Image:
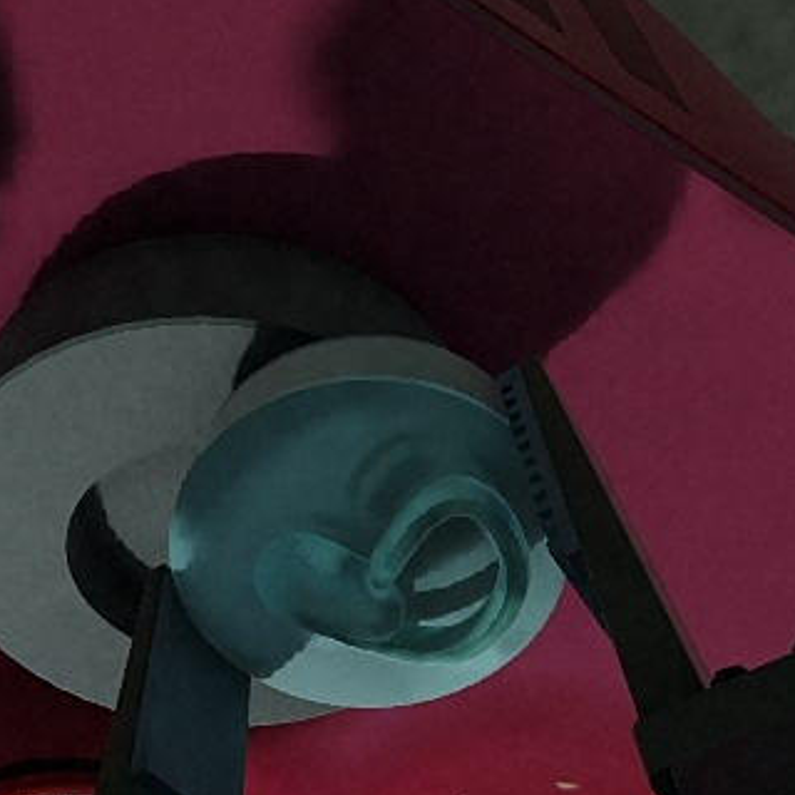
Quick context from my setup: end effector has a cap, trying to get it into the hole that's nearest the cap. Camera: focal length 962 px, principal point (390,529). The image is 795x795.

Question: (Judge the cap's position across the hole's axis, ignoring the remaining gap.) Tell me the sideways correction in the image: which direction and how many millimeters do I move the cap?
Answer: Left, 29.1 mm
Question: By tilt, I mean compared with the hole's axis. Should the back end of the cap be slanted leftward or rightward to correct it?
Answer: It should be slanted rightward.
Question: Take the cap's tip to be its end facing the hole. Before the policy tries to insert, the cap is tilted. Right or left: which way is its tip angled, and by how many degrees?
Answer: Right, 4 degrees
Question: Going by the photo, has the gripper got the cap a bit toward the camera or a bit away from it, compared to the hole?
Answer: A bit toward the camera, 32.5 mm.
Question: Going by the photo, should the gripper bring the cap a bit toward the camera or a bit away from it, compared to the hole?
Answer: A bit away from the camera, 32.5 mm.
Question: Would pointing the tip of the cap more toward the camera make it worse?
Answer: No
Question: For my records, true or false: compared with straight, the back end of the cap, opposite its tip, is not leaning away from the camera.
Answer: True
